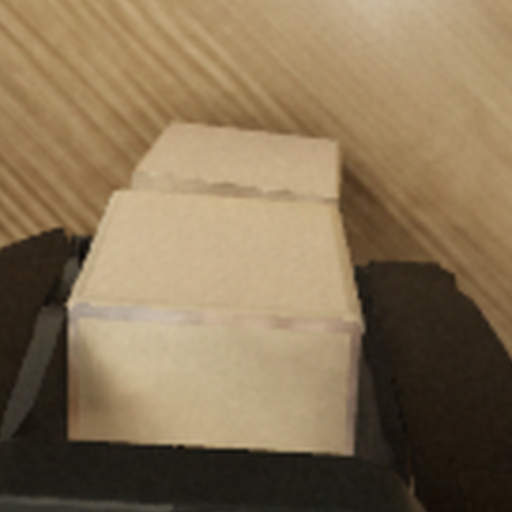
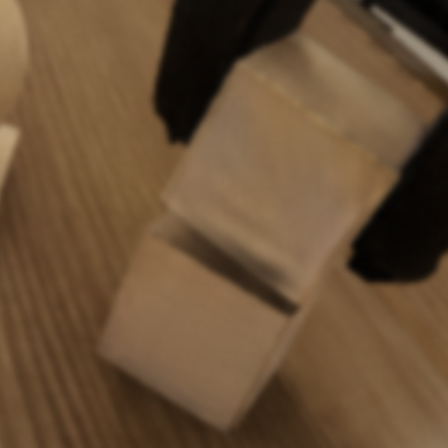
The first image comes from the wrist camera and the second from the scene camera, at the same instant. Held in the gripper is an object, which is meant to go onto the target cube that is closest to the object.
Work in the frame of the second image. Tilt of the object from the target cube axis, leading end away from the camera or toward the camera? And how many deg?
4° away
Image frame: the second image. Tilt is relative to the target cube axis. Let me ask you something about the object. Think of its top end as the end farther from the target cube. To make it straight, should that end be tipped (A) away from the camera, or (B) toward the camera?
A
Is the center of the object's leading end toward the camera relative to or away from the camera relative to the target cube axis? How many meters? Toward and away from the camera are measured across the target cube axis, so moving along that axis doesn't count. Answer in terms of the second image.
0.0005 m toward
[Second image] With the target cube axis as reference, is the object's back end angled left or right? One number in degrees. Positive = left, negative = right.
-5
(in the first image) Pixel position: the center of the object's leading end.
x=222, y=300
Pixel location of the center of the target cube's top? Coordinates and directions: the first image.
x=225, y=280
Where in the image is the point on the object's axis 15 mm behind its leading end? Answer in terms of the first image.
x=217, y=365
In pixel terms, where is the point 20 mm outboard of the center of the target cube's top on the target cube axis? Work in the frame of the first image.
x=203, y=352
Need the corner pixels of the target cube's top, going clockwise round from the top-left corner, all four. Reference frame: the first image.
x=129, y=171, x=341, y=197, x=322, y=390, x=116, y=358
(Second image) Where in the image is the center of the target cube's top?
x=247, y=243
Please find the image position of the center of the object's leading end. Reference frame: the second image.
x=259, y=221
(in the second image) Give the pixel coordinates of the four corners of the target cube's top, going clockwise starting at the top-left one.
x=143, y=227, x=212, y=181, x=338, y=258, x=292, y=319
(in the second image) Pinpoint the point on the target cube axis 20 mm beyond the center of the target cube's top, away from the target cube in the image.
x=294, y=151
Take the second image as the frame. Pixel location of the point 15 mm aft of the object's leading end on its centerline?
x=300, y=156
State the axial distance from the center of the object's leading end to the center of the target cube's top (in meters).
0.0054
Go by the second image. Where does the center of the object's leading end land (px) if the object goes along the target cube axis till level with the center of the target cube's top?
x=247, y=244
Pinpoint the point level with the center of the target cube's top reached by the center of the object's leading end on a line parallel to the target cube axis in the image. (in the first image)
x=226, y=283
